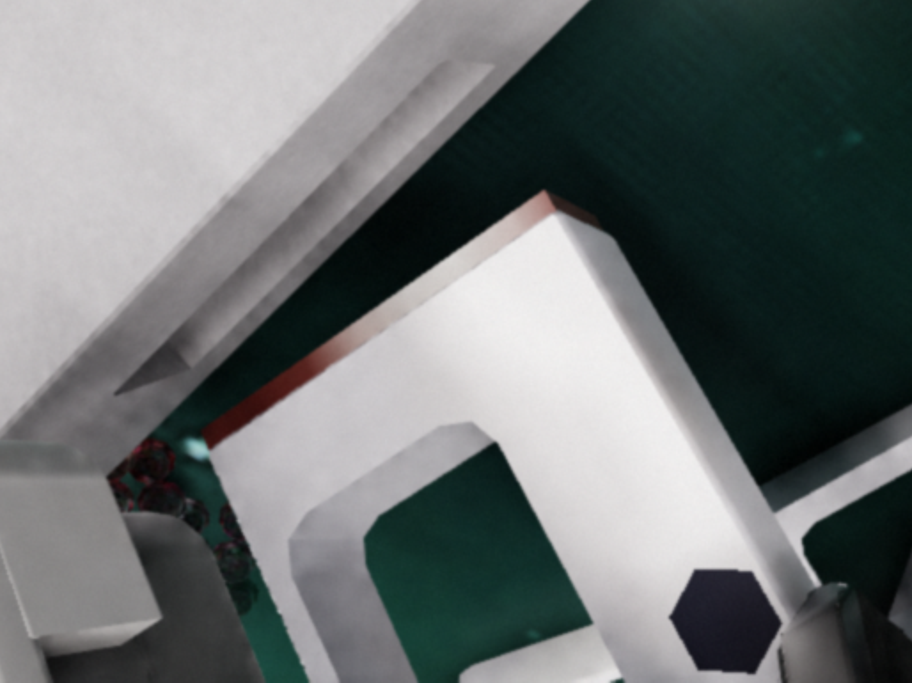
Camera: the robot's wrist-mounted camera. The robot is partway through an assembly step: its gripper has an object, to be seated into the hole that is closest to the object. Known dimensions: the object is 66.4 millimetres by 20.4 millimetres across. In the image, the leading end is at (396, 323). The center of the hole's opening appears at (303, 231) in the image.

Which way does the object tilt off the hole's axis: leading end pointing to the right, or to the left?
right
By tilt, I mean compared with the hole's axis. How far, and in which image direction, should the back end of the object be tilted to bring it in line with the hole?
13° to the right
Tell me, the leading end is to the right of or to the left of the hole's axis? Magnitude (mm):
right, 2 mm
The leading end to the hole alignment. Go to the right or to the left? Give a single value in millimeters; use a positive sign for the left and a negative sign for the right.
2
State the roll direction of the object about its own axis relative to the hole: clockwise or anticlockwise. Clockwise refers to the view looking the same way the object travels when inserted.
clockwise
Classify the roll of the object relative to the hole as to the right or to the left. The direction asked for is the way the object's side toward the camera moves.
right
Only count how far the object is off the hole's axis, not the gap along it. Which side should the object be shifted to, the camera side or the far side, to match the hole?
The camera side, 15 mm.
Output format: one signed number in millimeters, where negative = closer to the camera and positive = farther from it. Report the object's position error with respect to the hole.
15
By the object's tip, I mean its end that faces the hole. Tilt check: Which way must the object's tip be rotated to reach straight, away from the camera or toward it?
The tip must be rotated 13° toward the camera.
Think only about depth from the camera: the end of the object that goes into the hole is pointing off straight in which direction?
Away from the camera
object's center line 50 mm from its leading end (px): (548, 630)
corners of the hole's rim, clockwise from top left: (443, 59), (496, 65), (191, 368), (109, 398)
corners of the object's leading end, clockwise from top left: (200, 430), (544, 189), (594, 215), (273, 434)
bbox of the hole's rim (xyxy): [109, 59, 496, 398]
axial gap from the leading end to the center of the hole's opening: 16 mm
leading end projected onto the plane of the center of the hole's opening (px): (327, 241)
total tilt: 18°
